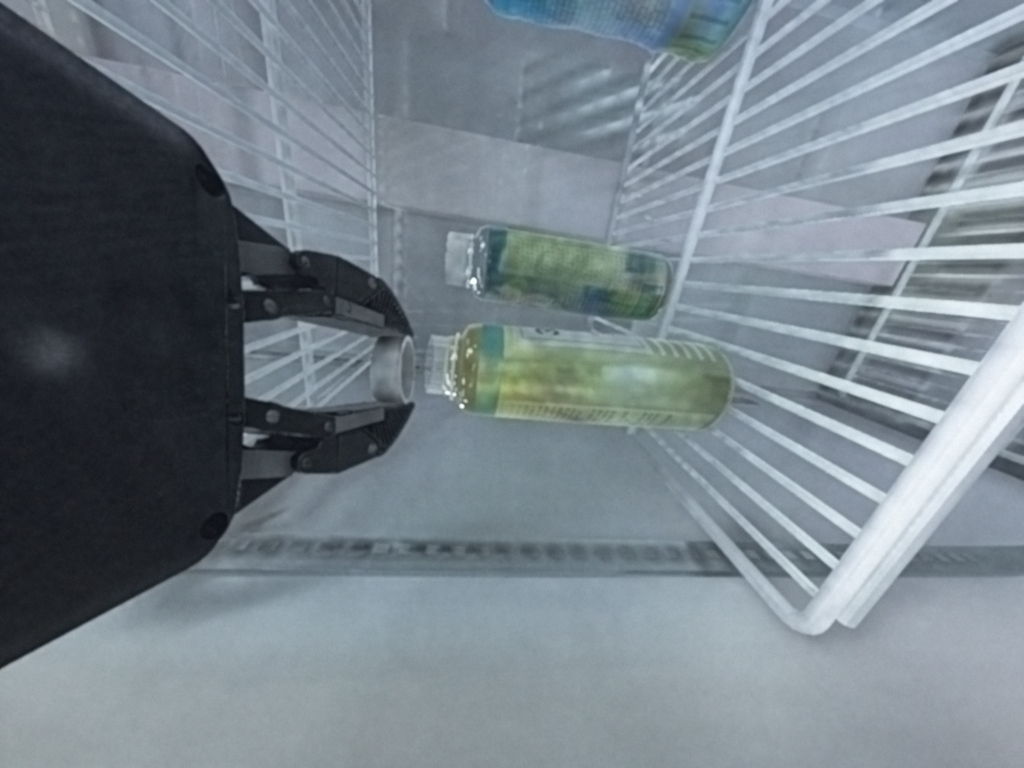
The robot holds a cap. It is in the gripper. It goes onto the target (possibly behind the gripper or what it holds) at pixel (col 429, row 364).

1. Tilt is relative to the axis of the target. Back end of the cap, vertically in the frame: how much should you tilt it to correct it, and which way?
3°, up
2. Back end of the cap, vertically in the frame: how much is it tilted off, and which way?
3°, down
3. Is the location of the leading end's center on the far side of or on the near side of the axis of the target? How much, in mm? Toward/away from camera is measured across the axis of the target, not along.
Can't tell exactly from this view: probably between 4.0 mm to the near side and 13.0 mm to the far side. A closer look or another angle would help.
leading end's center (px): (408, 370)
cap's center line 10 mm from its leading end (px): (390, 369)
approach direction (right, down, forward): [0.99, 0.09, 0.13]
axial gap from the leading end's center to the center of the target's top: 12.2 mm
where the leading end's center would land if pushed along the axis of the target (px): (429, 372)
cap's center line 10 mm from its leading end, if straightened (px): (390, 368)
